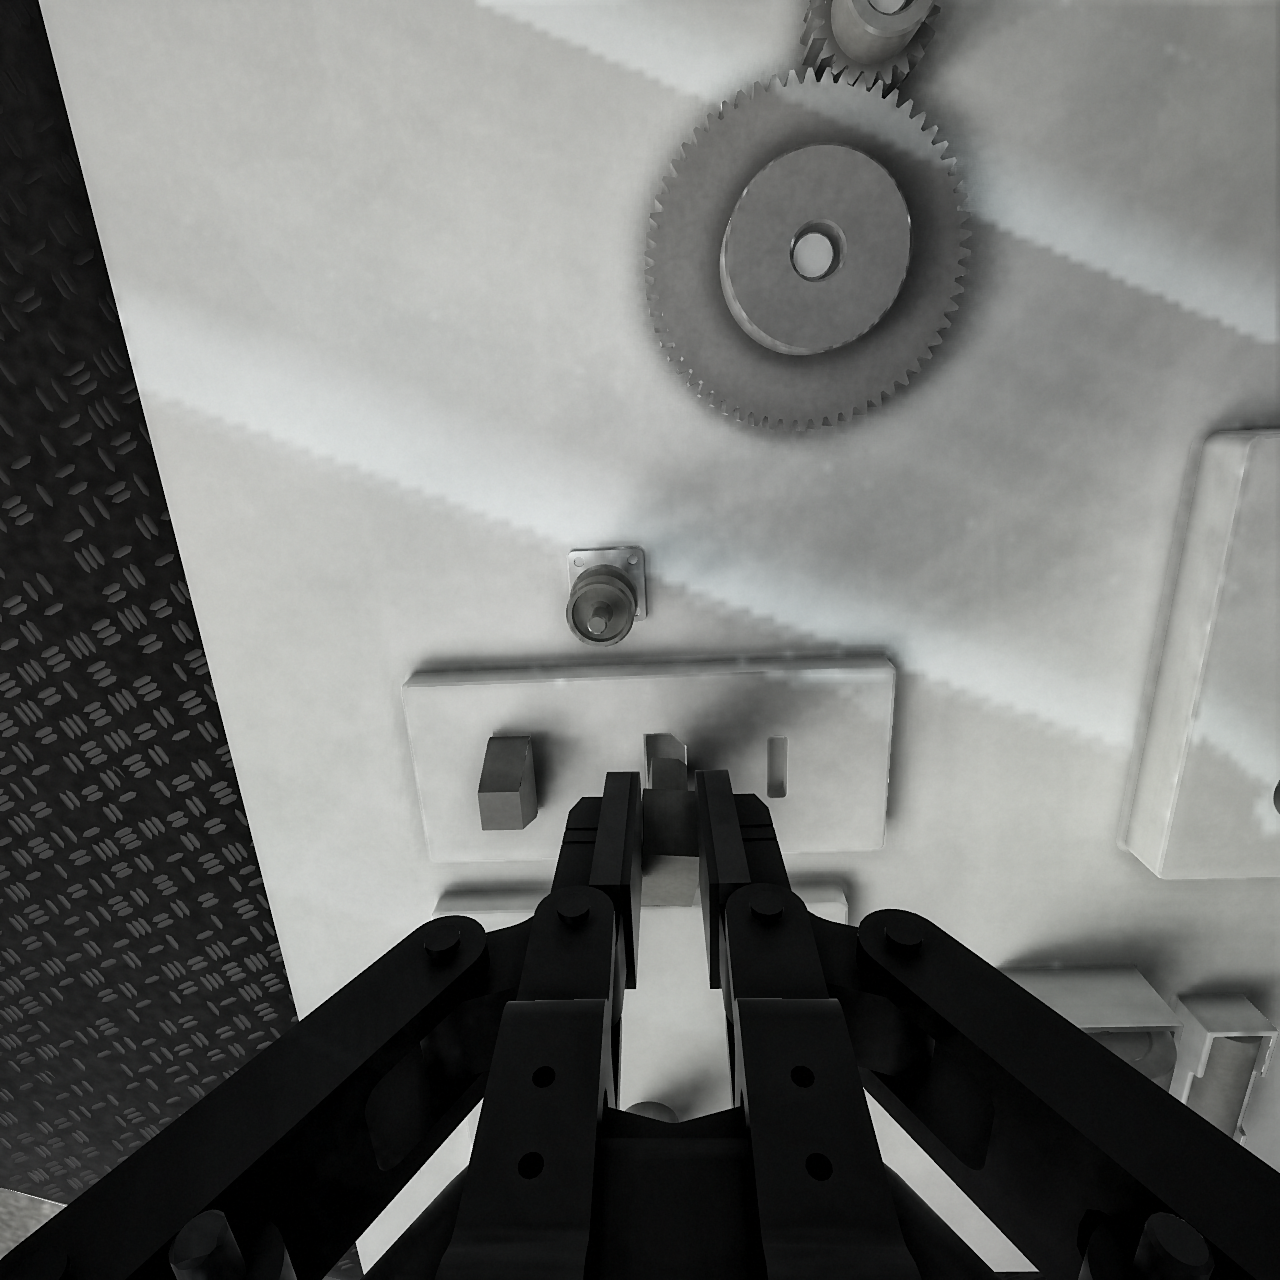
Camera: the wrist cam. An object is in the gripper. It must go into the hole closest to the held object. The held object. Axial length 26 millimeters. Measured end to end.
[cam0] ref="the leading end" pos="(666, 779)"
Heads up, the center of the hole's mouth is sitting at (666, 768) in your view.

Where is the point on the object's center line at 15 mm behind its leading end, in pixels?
(667, 836)
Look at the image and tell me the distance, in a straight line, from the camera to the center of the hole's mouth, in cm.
17.5 cm
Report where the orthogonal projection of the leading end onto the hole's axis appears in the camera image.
(666, 780)
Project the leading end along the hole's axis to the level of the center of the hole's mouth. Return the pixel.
(665, 767)
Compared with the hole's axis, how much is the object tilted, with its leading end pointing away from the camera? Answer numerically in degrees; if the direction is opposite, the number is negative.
-25
